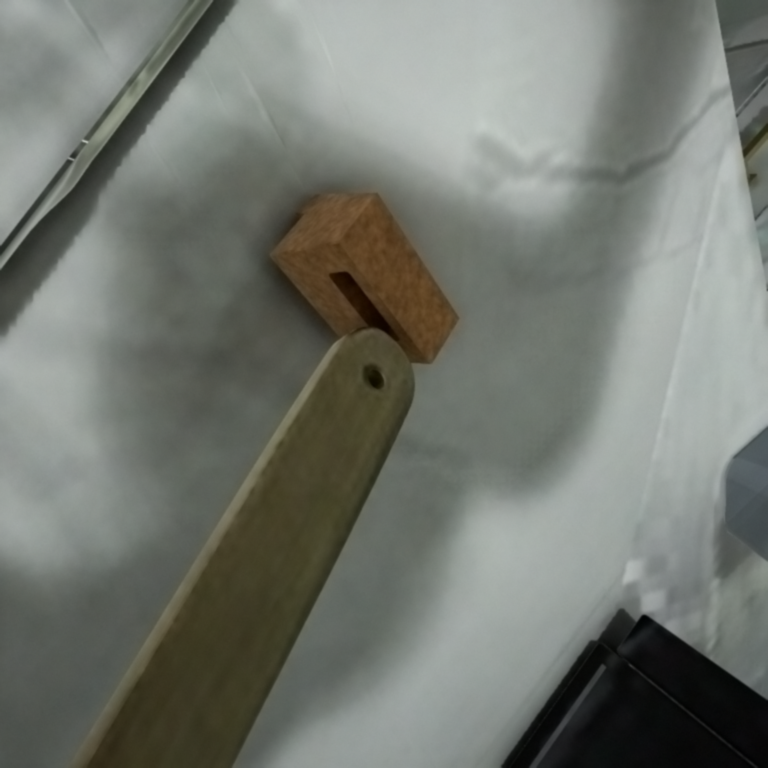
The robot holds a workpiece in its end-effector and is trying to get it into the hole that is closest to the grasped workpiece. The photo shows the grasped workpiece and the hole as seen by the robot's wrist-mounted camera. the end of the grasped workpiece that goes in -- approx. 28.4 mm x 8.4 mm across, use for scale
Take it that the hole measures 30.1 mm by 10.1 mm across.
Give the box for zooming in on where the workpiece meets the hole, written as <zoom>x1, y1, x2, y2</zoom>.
<zoom>130, 190, 520, 580</zoom>
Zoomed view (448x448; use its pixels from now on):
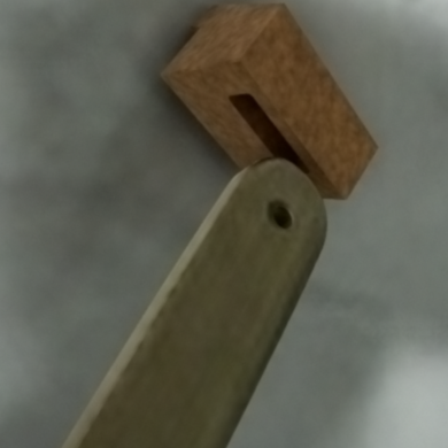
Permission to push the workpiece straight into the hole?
Not yet. Swing the workpiece's back end 2.1° left and 20.0° to the far side, pivoting on its leading end. Roll it 15.9° clockwise, as seen from its back end. Move the workpiece 13 mm left and 1 mm to the near side. Then push it straight in.
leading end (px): x=296, y=179
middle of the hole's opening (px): x=270, y=136
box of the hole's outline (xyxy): [225, 93, 311, 173]
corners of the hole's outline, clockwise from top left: x=225, y=96, x=249, y=93, x=311, y=173, x=287, y=173
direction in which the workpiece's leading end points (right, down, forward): [0.34, -0.65, 0.68]
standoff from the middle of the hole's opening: 5 mm
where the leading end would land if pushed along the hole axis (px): x=306, y=164
